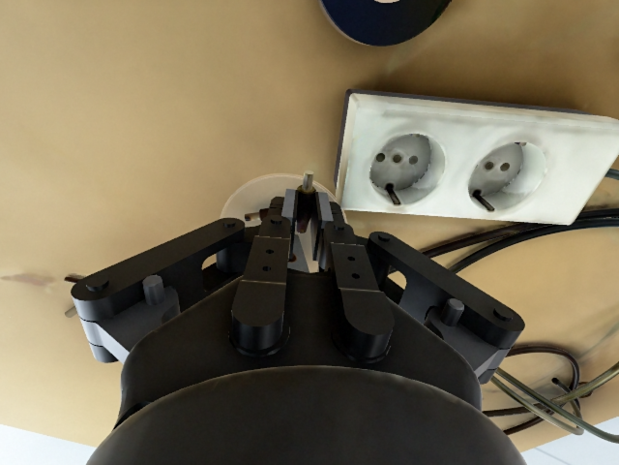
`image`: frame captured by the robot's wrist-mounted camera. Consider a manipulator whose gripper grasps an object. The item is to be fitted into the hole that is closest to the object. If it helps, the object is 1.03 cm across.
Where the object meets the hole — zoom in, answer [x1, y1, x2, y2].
[250, 170, 380, 300]
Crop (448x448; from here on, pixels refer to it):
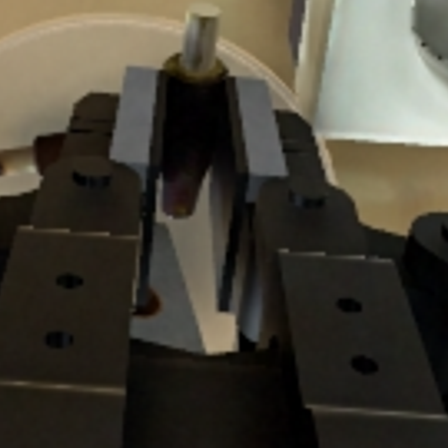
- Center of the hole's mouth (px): [133, 297]
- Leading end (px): [177, 210]
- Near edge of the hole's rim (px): [125, 312]
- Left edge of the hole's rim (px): [106, 285]
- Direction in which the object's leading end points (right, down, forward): [-0.12, 0.81, 0.58]
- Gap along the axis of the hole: 26.1 mm
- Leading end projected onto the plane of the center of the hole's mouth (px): [127, 318]

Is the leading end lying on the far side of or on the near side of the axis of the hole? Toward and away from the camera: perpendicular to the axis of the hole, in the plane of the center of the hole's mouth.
Near side

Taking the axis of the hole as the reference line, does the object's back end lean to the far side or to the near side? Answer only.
Near side

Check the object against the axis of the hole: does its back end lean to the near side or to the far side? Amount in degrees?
6° to the near side

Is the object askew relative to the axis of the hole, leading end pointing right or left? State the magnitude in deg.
14° right

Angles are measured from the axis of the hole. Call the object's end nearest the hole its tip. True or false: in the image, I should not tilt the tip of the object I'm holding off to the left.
False
